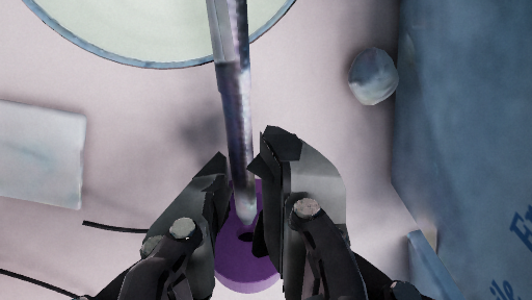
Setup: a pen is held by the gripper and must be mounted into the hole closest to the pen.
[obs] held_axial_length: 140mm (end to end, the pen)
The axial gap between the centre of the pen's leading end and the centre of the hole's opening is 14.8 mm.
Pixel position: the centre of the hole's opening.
(248, 233)
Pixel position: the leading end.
(247, 223)
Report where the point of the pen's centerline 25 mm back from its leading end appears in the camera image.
(244, 194)
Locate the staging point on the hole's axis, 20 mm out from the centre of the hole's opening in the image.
(248, 220)
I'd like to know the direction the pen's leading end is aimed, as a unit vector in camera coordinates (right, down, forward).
[0.02, 0.73, 0.68]
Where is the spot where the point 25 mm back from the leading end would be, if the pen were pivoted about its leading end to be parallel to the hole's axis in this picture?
(247, 204)
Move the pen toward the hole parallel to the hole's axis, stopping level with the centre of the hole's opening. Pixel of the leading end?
(247, 232)
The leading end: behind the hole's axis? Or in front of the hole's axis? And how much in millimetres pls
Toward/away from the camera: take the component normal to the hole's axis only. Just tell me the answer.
1 mm behind
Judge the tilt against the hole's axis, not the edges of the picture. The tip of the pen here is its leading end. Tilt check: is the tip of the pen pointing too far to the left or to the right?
right
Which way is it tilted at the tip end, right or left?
right
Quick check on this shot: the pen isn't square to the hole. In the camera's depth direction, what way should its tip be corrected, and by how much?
Away from the camera, 13.4°
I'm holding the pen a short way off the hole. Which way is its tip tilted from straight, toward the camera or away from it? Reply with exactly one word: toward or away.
toward
